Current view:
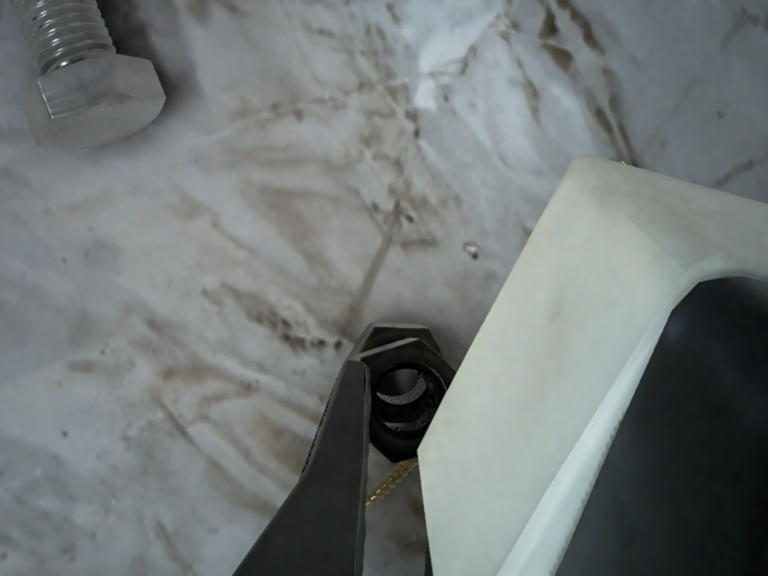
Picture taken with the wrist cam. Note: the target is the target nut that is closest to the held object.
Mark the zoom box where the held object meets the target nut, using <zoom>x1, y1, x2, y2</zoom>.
<zoom>300, 300, 530, 530</zoom>
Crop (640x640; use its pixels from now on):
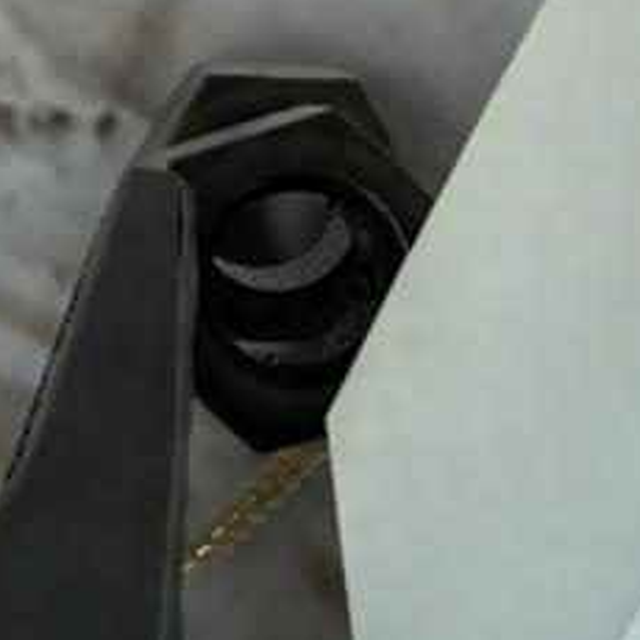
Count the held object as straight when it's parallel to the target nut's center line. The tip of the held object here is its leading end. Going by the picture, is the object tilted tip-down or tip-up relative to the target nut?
tip-down
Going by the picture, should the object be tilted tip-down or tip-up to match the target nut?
tip-up
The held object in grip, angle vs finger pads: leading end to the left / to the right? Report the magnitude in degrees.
0 degrees
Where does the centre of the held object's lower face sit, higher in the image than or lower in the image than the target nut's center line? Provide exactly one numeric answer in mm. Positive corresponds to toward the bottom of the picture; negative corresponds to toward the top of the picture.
2.3
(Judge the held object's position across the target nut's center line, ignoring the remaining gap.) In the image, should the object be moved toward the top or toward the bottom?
Top
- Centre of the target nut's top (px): (278,212)
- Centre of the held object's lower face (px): (271,265)
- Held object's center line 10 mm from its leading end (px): (296,279)
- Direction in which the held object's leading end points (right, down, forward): [-0.15, 0.04, 0.99]
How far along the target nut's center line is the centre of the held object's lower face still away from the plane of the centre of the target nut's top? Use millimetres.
Can't tell exactly from nearly end-on: probably 0 to 16 mm. A look from the side would settle it.
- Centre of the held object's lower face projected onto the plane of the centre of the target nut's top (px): (251,241)
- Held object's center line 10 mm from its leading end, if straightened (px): (292,291)
